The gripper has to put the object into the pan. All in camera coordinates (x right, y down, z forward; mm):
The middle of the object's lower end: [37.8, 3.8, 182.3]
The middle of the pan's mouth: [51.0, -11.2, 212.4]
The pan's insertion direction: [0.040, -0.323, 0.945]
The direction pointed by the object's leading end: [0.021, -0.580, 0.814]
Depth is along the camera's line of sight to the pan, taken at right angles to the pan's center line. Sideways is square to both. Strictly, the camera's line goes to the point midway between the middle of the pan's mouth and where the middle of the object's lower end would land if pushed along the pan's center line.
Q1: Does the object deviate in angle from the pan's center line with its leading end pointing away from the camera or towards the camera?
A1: towards
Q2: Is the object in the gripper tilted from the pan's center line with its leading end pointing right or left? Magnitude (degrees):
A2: right, 8°
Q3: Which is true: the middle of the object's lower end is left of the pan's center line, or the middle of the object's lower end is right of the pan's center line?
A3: left
